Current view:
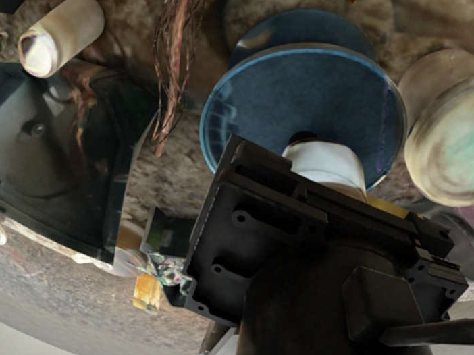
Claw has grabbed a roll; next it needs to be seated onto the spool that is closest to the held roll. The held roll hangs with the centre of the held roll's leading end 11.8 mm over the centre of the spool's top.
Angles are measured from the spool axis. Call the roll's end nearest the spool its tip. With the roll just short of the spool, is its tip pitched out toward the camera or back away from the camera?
Back away from the camera
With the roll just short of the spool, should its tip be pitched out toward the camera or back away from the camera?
Out toward the camera
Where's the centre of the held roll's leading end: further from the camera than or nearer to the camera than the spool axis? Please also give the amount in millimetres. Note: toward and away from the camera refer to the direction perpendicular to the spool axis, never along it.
further, 13 mm
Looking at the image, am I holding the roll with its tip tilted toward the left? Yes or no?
No
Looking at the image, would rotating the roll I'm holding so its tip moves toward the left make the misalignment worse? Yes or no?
No
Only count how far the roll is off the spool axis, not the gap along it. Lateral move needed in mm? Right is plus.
-8 mm
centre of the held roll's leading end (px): (320, 170)
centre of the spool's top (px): (305, 143)
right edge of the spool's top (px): (403, 133)
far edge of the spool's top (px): (312, 206)
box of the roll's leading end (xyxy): [279, 136, 363, 198]
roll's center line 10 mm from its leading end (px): (318, 181)
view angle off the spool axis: 41°
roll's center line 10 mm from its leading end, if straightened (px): (322, 182)
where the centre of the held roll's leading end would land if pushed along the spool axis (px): (319, 157)
